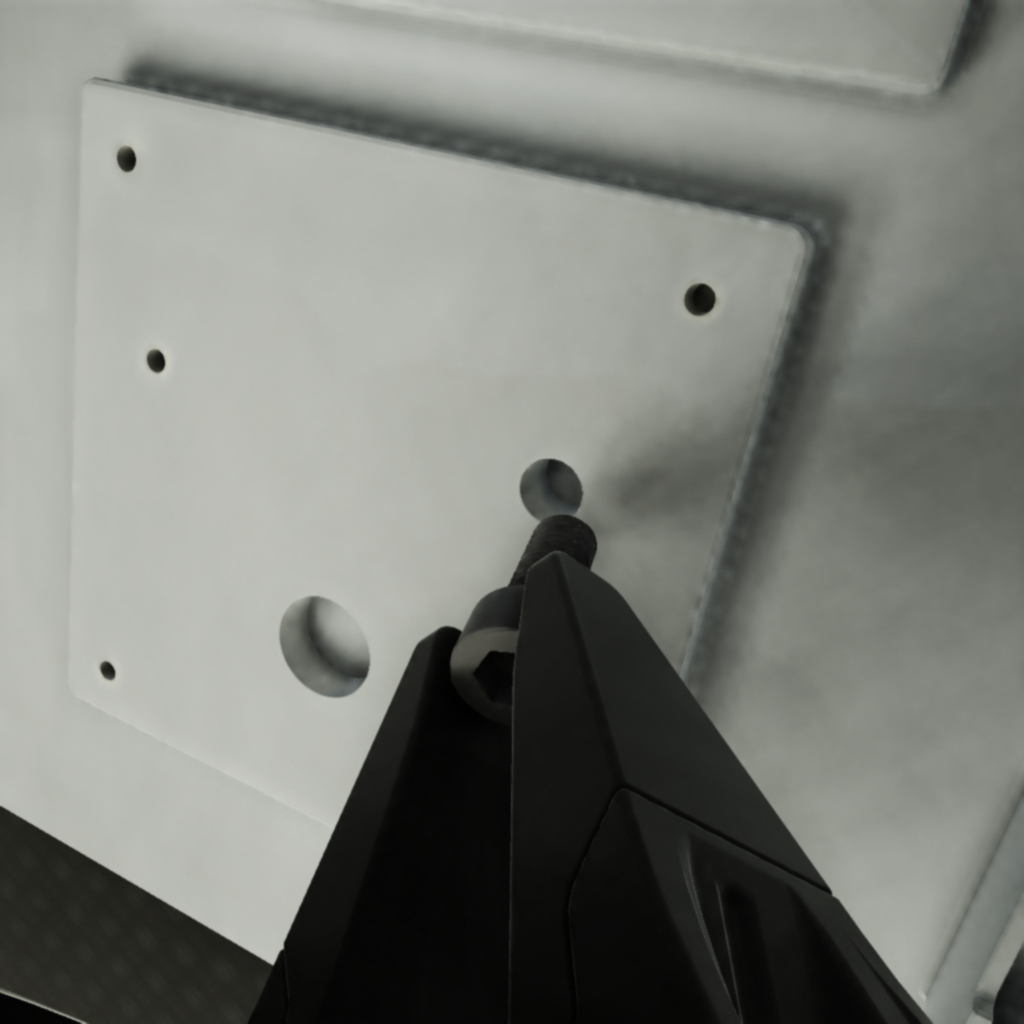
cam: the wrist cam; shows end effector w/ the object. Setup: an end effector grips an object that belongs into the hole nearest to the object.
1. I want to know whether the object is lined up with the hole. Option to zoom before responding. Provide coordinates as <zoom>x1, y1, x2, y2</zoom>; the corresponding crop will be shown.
<zoom>500, 420, 730, 650</zoom>
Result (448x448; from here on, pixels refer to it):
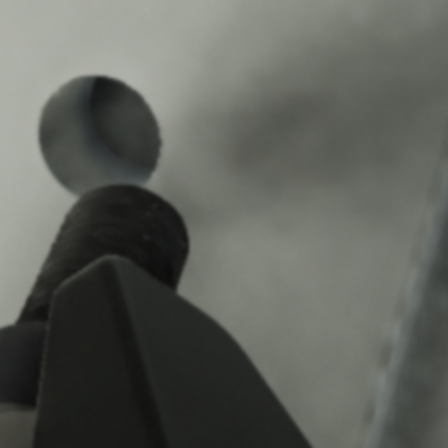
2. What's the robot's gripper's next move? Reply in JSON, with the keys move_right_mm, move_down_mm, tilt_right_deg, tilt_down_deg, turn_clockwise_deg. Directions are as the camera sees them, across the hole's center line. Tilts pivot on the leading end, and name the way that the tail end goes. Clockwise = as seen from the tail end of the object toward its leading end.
{"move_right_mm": -5.0, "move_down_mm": -4.2, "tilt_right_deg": -9, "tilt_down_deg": -13, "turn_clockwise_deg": 0}
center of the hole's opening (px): (98, 139)
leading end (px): (126, 236)
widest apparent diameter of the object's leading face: 128 px
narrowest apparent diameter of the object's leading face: 107 px
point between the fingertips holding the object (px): (45, 380)
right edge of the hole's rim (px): (159, 146)
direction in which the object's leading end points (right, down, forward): [0.25, -0.47, 0.84]
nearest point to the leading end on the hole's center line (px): (56, 165)
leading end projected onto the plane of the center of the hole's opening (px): (165, 206)
